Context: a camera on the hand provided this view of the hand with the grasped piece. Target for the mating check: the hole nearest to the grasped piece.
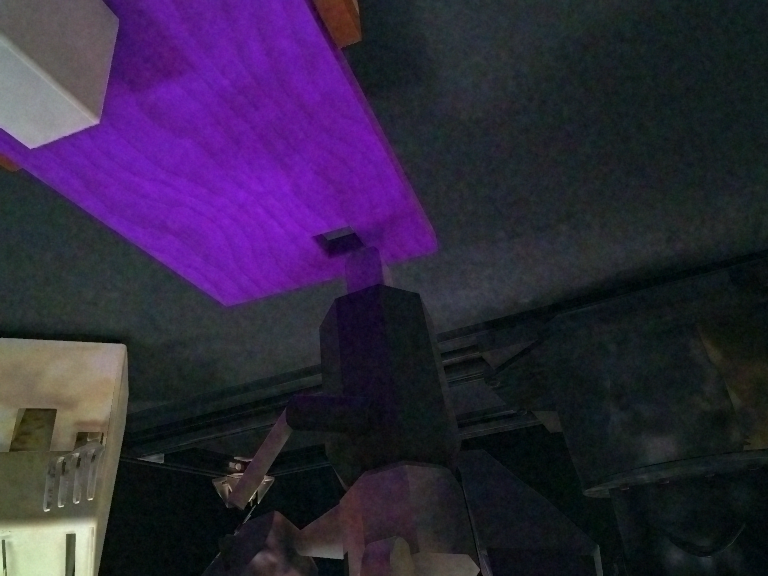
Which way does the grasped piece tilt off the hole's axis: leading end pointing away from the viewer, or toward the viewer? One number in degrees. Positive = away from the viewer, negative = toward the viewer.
16.3

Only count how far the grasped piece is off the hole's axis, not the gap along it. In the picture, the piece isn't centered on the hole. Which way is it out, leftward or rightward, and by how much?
Rightward, 7.4 mm

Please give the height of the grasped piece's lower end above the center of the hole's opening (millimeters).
6.0

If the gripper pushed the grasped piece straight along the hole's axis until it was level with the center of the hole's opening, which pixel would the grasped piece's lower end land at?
[364, 240]

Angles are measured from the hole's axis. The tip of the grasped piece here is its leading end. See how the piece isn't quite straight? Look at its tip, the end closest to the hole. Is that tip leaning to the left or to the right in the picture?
Left

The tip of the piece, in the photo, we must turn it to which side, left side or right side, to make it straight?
right

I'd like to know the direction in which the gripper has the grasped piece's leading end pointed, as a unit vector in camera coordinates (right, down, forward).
[-0.12, -0.71, 0.70]

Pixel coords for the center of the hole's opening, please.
[338, 243]

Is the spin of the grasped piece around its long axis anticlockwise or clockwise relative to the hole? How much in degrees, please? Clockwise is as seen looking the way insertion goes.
1.1° clockwise

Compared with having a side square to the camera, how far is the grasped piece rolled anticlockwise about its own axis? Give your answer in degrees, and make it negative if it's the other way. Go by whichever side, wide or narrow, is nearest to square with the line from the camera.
15.2

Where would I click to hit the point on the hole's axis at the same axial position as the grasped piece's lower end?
[339, 261]

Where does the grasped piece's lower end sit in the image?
[366, 258]

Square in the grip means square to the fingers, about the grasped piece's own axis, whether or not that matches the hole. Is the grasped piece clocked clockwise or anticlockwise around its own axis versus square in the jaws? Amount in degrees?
0.2° anticlockwise

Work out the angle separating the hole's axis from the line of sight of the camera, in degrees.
57.0

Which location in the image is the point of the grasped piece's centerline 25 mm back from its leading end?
[376, 326]
